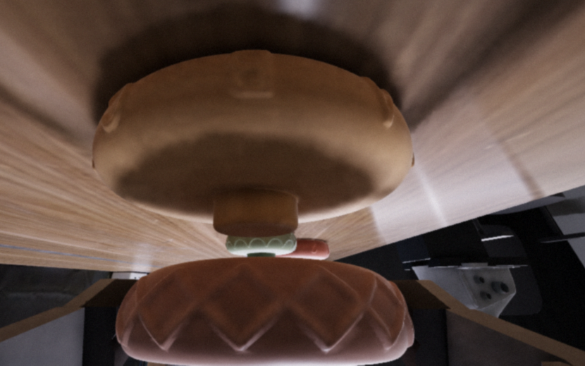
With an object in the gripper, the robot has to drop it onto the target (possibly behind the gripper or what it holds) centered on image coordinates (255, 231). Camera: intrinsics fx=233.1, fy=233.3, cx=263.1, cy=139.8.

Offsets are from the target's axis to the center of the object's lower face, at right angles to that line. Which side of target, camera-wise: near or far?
Far.

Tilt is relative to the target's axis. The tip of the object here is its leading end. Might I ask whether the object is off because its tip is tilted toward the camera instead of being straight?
No

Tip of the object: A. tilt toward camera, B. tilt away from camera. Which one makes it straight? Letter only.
A

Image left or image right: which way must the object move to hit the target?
Image left
